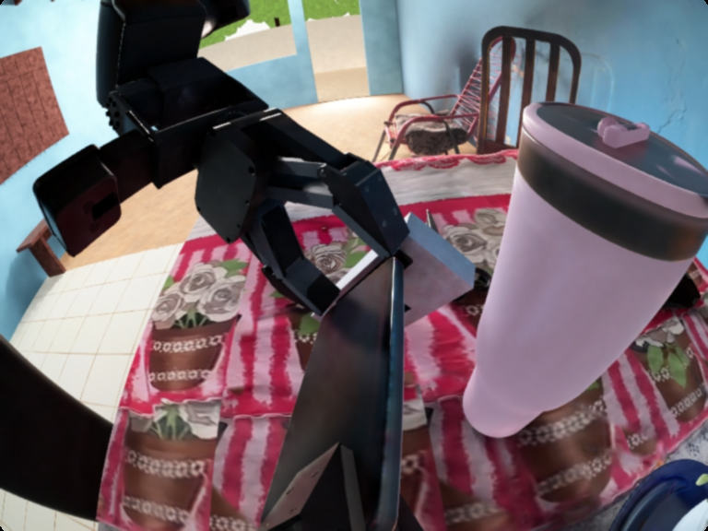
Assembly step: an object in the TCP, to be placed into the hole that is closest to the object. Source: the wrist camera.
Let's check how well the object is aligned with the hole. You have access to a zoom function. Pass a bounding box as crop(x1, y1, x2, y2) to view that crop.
crop(130, 230, 420, 520)
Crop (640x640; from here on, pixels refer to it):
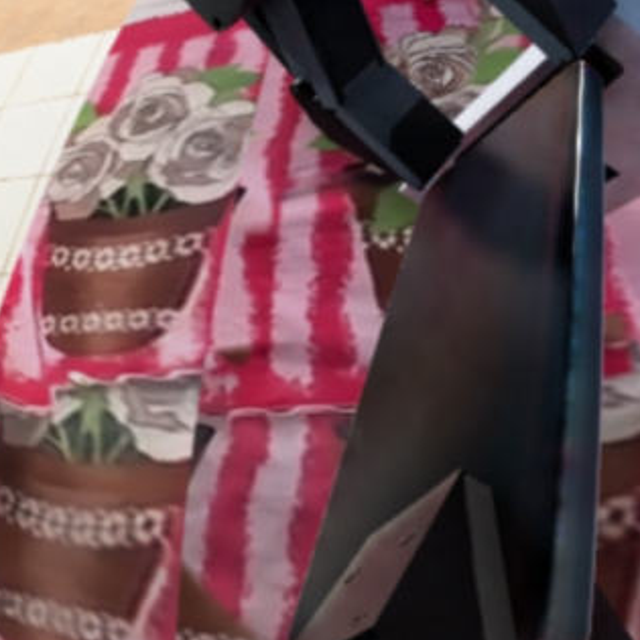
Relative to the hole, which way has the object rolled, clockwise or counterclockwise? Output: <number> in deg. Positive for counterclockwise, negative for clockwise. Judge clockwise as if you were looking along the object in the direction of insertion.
-6.9
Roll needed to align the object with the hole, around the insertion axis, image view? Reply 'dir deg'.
ccw 6.9
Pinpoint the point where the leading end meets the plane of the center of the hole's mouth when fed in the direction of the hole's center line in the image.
[519, 104]
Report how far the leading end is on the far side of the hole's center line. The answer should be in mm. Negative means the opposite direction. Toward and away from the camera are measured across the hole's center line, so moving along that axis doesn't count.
-6.5
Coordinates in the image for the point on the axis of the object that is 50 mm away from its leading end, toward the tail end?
[485, 242]
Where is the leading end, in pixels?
[507, 131]
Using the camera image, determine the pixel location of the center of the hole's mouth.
[528, 122]
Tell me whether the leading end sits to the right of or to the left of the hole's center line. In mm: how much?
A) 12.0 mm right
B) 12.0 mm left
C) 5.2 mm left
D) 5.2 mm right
C
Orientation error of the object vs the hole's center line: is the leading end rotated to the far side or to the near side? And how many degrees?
far side, 16.5°
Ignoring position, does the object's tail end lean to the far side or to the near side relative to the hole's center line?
near side
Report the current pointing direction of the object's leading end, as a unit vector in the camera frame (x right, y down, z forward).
[0.13, -0.51, 0.85]
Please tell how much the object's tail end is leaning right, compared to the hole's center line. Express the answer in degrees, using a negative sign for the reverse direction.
+8.3
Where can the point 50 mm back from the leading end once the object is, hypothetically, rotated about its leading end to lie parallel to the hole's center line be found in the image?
[447, 260]
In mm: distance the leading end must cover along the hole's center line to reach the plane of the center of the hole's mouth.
12.5 mm
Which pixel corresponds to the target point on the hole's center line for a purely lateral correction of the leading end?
[517, 149]
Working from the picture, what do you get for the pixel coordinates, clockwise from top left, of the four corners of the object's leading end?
[432, 180], [574, 58], [594, 75], [450, 193]
